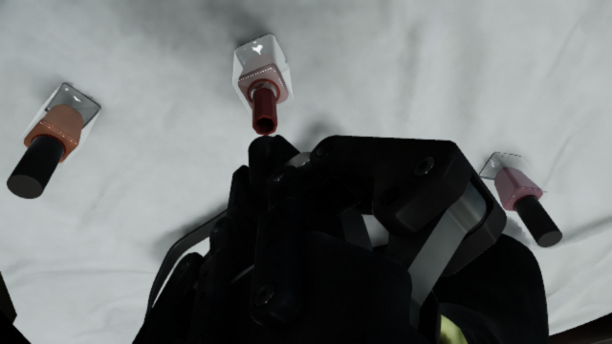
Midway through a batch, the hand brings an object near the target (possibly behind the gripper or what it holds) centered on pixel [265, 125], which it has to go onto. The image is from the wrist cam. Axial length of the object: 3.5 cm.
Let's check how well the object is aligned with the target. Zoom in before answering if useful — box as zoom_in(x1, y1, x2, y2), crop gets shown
zoom_in(200, 90, 300, 190)
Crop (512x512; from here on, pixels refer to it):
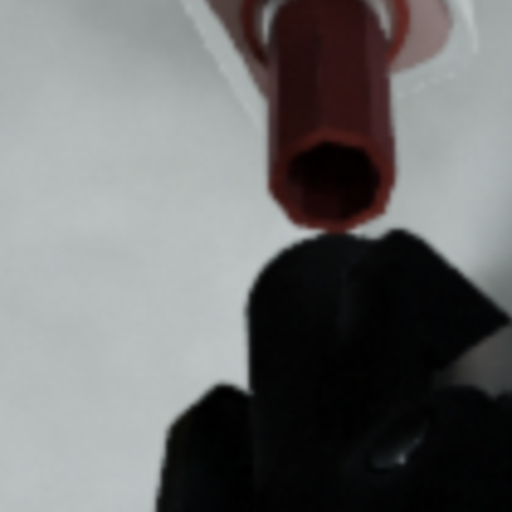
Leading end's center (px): (336, 312)
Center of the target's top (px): (332, 182)
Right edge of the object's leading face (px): (426, 307)
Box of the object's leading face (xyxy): [245, 231, 426, 390]
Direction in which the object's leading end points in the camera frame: [-0.14, -0.52, 0.84]
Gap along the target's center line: 18 mm
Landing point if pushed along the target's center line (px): (331, 205)
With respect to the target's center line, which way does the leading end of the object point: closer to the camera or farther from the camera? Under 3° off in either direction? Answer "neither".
Farther
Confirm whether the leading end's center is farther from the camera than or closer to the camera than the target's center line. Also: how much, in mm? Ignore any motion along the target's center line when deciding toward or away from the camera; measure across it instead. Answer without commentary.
Farther, 3 mm
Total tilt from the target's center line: 8°
